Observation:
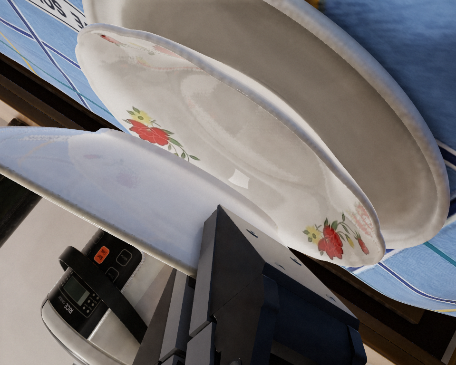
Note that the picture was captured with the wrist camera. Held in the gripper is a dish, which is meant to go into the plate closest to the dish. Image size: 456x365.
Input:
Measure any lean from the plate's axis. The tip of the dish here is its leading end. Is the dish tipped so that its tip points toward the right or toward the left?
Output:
Its tip points toward the left.
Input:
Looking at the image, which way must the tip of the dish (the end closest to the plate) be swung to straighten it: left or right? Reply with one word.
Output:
right
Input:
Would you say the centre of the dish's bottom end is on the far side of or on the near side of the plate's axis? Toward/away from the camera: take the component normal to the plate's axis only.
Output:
Near side
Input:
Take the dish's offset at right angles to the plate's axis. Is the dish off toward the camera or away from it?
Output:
toward
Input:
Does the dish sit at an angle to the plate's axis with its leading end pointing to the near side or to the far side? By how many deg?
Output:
Near side, 1 degree
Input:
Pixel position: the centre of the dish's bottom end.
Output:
(189, 185)
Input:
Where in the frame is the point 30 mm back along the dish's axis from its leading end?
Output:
(156, 242)
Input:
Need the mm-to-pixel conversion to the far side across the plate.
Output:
0.5
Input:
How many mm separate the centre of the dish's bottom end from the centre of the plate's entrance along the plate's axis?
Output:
20 mm
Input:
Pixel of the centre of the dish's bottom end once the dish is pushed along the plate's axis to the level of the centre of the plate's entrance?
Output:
(213, 153)
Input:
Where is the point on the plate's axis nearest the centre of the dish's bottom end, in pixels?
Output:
(197, 199)
